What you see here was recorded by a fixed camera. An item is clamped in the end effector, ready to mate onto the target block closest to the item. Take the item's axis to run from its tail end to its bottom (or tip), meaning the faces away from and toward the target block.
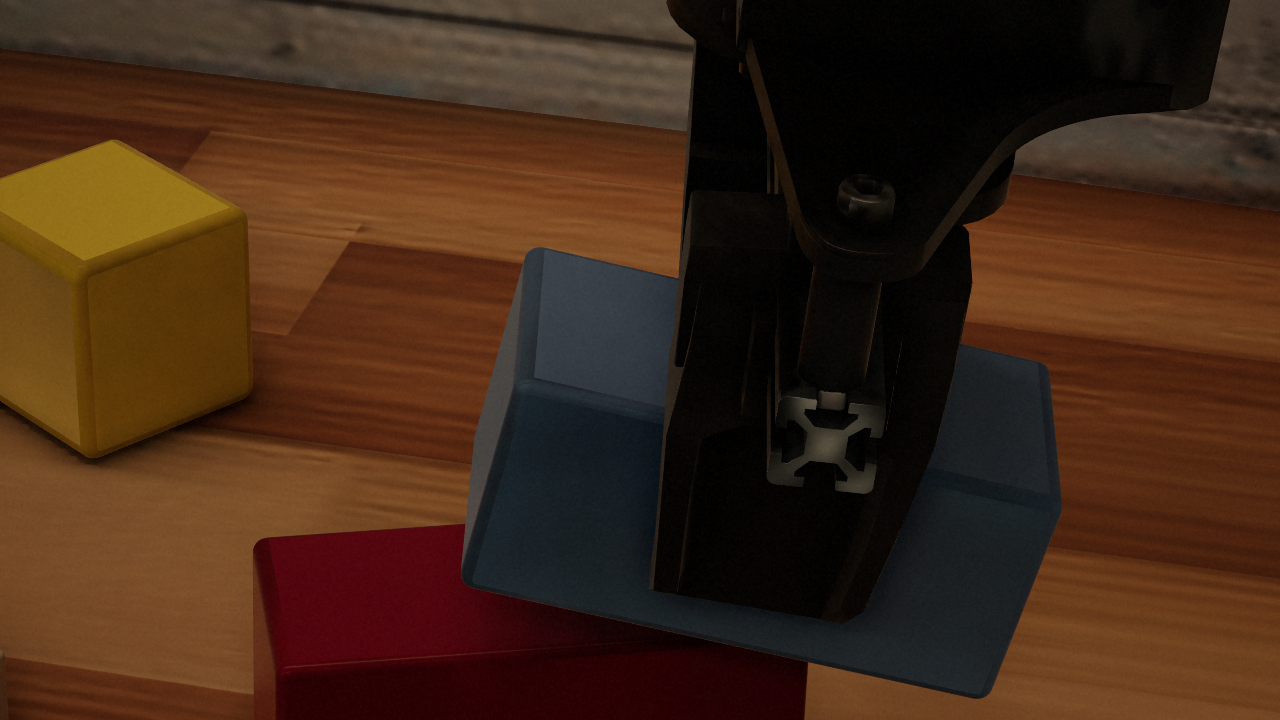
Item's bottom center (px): [725, 572]
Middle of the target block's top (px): [527, 581]
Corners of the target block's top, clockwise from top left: [250, 534], [760, 496], [812, 629], [275, 672]
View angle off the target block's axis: 58 degrees
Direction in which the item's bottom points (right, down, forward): [-0.25, 0.80, 0.55]
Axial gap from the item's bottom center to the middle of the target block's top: 8.8 mm
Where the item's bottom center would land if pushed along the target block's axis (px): [723, 640]

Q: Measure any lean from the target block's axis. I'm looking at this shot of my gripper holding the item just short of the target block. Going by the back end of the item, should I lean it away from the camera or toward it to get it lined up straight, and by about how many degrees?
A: Away from the camera, 6°

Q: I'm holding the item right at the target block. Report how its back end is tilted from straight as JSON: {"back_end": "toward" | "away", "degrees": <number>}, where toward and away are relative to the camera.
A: {"back_end": "toward", "degrees": 6}

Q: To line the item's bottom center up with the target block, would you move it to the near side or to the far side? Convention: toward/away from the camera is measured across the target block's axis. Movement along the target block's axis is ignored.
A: Far side

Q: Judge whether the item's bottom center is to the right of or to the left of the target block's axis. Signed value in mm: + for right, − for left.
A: +22.3

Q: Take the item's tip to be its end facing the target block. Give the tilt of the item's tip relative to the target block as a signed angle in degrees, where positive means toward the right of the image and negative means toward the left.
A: -13°

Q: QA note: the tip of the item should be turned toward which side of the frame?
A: Right

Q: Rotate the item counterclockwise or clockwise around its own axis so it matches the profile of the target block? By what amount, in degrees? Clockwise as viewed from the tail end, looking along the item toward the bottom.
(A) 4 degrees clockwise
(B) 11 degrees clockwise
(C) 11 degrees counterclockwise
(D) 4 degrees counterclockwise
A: C

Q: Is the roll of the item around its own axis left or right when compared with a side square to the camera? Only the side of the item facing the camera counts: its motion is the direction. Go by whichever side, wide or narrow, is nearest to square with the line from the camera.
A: Right
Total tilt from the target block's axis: 14 degrees
